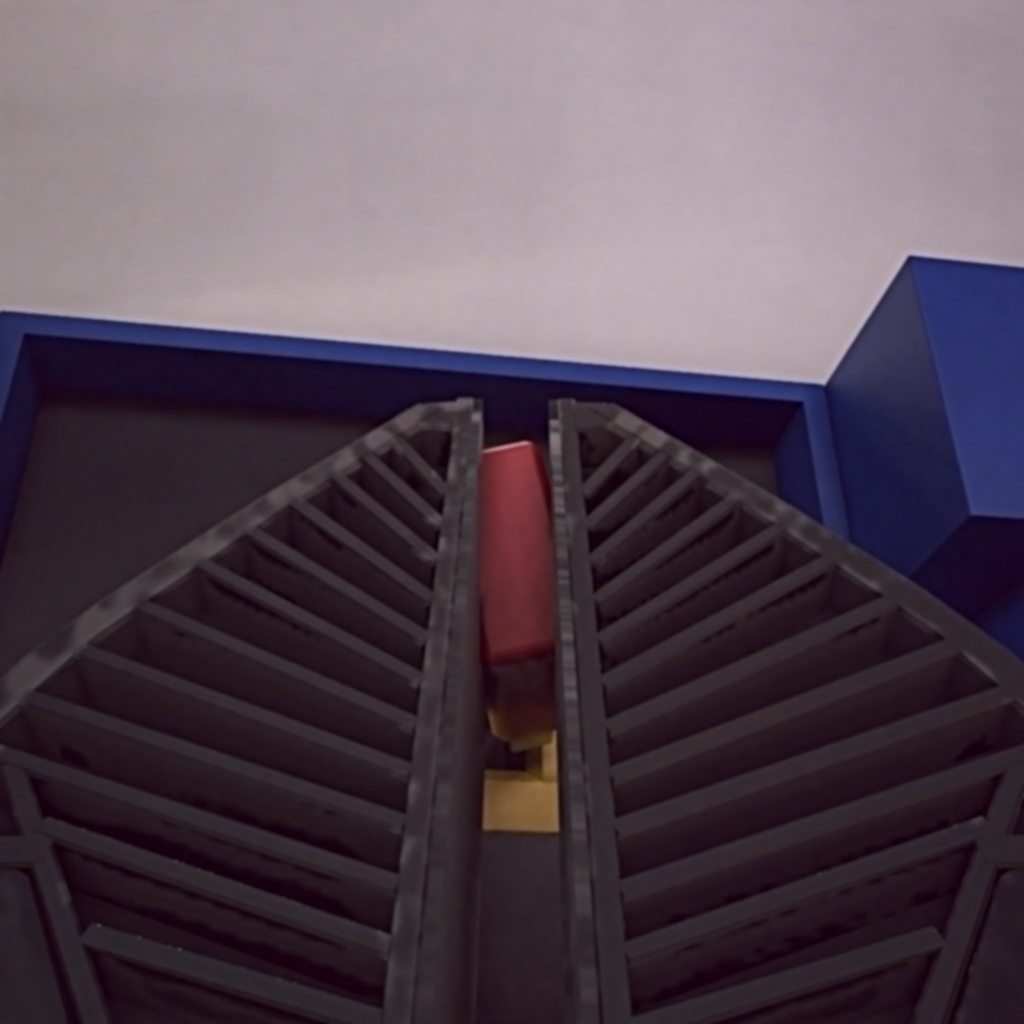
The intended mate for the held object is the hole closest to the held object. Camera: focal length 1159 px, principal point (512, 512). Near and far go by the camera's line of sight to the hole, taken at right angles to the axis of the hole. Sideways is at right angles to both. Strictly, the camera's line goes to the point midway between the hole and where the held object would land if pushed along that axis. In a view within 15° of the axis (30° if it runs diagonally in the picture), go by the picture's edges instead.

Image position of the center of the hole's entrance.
(499, 705)
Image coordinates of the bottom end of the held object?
(519, 693)
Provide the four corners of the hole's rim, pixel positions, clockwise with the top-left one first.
(463, 638), (535, 642), (537, 776), (461, 773)
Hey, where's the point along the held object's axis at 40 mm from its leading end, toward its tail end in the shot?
(512, 556)
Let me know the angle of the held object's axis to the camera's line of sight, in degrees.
13.8 degrees
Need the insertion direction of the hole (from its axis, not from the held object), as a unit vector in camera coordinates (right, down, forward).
[-0.15, 0.50, 0.85]
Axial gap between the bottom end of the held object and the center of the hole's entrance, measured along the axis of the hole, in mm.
3 mm
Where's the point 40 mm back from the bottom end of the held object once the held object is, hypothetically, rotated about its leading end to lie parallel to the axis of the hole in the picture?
(607, 492)
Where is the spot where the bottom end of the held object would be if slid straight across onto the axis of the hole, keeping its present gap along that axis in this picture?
(503, 696)
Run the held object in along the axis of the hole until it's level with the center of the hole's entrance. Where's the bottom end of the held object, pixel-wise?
(515, 703)
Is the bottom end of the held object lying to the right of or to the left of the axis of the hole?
right
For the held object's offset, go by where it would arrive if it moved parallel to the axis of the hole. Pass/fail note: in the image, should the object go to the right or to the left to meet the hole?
To the left
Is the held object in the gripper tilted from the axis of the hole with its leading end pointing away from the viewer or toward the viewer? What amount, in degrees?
away, 10.8 degrees
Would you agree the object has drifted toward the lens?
No
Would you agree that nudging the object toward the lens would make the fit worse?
No
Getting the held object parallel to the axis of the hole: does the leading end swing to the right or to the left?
left
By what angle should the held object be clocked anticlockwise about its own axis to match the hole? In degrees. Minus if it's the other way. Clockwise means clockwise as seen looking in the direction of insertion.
-12.7
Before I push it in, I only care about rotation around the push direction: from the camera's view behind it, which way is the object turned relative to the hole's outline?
Counterclockwise
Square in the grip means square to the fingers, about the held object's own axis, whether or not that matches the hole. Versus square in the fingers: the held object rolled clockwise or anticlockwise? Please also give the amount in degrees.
anticlockwise, 12.3 degrees
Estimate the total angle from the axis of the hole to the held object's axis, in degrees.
12.5 degrees
